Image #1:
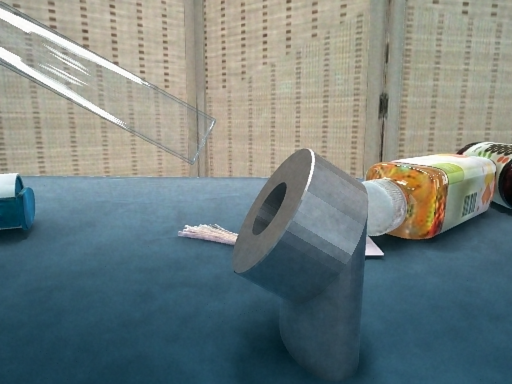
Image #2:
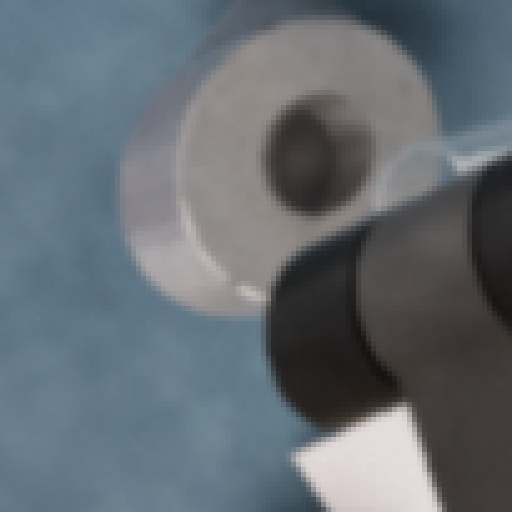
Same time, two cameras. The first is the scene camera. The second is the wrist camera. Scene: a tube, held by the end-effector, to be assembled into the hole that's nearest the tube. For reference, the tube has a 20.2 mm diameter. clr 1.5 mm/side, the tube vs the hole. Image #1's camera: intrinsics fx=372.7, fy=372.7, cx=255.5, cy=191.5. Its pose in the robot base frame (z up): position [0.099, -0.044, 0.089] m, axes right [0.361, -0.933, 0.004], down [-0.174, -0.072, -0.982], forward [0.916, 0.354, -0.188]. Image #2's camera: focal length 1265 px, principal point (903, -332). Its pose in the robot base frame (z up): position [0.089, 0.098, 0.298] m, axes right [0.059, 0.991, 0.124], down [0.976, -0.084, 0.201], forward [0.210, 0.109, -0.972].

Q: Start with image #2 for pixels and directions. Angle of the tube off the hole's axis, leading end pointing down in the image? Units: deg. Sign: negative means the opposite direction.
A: -1.3
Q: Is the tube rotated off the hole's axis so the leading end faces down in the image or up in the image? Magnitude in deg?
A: 1.3° up
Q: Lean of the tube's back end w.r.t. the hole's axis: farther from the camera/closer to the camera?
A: Farther
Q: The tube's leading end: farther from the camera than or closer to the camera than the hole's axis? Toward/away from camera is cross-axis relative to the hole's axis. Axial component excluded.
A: Closer
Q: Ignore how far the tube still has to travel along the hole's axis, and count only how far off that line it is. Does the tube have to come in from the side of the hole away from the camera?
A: No
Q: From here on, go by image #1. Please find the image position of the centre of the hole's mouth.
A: (268, 208)
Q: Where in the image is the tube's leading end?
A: (204, 142)
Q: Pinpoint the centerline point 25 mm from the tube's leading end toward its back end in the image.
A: (145, 110)
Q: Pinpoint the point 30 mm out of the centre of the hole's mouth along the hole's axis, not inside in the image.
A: (200, 168)
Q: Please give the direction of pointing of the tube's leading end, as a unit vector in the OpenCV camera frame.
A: [0.87, 0.46, 0.15]
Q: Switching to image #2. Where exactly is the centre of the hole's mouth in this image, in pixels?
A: (320, 152)
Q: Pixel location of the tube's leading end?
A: (422, 200)
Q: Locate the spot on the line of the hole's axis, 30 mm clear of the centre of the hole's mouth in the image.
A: (405, 126)
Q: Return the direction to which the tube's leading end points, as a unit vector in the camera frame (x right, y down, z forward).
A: [-0.82, 0.34, 0.46]
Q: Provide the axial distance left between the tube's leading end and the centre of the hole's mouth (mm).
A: 33.0
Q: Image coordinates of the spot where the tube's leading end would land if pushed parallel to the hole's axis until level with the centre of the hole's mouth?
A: (326, 224)
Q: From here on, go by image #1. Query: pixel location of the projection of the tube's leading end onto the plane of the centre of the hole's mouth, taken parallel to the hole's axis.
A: (274, 185)
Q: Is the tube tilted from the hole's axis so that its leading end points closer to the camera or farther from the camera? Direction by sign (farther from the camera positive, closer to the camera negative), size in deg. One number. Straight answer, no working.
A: -4.1
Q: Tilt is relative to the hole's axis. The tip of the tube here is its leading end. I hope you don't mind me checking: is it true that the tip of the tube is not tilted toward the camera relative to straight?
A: No
